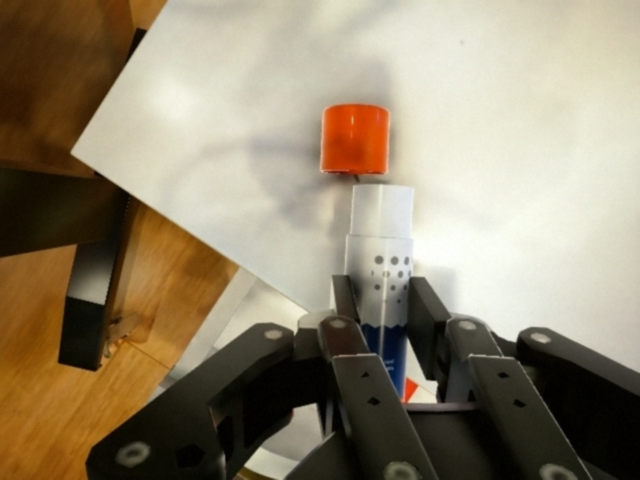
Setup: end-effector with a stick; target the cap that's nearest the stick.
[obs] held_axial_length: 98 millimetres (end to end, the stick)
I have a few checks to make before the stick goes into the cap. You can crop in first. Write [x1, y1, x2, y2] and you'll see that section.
[200, 130, 500, 430]
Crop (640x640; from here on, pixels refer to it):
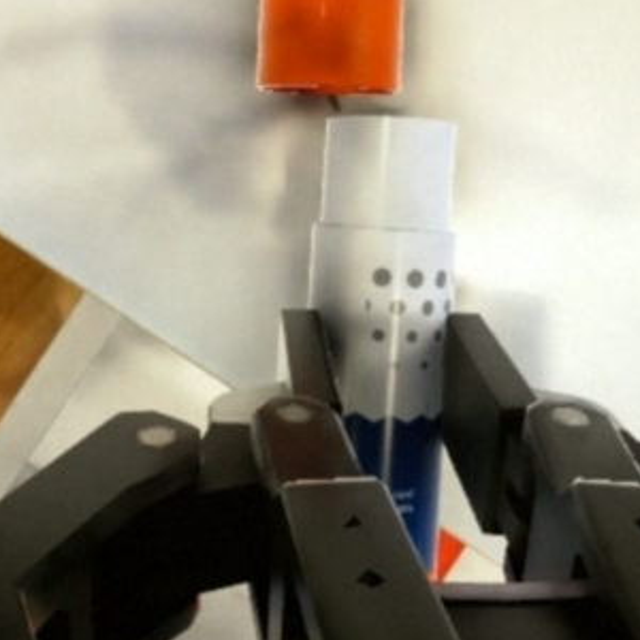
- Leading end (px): (390, 122)
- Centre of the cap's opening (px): (327, 90)
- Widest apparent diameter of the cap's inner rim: 131 px
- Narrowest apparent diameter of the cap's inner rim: 7 px
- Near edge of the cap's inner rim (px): (325, 86)
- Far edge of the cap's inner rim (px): (329, 94)
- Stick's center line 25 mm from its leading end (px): (382, 258)
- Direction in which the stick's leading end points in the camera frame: [0.06, -1.00, -0.03]
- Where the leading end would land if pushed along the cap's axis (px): (392, 91)
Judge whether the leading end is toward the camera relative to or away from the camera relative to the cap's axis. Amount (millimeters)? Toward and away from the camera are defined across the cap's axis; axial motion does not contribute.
Unclear from this view: somewhere between 19.0 mm toward and 7.0 mm away. A closer look or another angle would help.
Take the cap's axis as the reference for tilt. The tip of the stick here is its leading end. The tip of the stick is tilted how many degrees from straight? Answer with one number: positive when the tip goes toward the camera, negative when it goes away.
-4°
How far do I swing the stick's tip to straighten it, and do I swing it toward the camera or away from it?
4°, toward the camera
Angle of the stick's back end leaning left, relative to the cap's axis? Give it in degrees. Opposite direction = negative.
+1
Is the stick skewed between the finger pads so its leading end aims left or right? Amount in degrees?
1 degree right
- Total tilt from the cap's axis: 4 degrees
